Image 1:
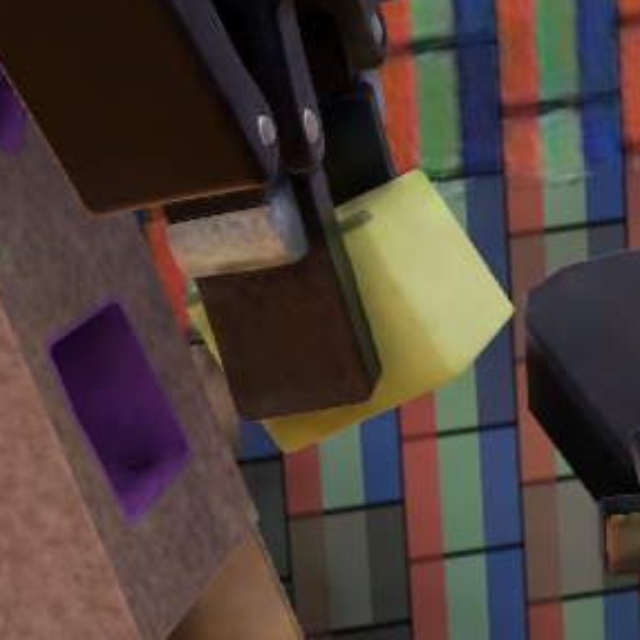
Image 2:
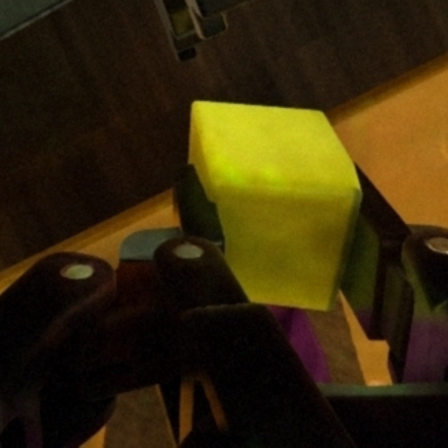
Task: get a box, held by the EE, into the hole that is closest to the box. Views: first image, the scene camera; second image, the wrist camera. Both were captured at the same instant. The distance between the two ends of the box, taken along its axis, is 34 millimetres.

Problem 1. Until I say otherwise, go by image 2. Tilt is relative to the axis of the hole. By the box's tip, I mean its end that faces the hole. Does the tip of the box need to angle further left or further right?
Further right
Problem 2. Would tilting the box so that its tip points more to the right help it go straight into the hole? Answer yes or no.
yes
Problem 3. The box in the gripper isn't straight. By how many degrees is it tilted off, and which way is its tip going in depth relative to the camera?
8°, tip away from the camera
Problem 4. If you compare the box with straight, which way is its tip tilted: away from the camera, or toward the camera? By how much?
Away from the camera, 8 degrees
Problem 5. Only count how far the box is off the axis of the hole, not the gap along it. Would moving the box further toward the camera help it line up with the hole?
No
